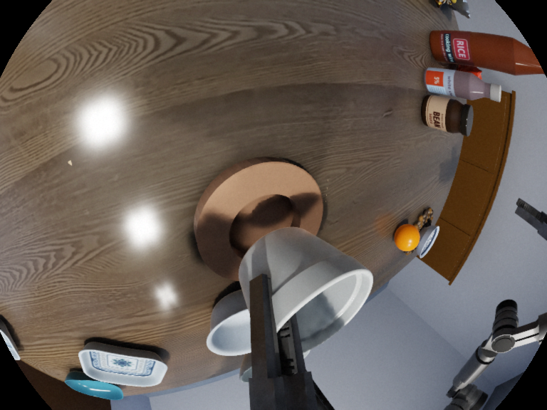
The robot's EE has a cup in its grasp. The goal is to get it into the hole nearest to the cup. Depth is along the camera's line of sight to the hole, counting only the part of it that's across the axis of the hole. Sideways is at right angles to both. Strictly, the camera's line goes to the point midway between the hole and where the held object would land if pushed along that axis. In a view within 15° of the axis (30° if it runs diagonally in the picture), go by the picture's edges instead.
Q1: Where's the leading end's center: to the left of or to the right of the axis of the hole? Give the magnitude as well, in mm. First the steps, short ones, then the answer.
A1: Leading end at [277, 262], hole at [267, 230]
Gap along the axis ≈ 41.3 mm
Pushed straight in, it lands at [258, 236]
Its miss has a component of 10.0 px to the left
Scale that way ≈ 1.02 px/mm
Offset = 10.0 / 1.02 = 9.8 mm
So: 9.8 mm left
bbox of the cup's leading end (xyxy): [238, 226, 312, 292]
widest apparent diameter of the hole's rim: 78 px
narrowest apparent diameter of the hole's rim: 59 px
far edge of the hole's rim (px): [282, 251]
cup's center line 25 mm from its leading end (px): [293, 282]
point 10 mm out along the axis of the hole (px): [271, 236]
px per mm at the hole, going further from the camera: 0.8
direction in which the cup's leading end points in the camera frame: [-0.46, -0.41, 0.79]
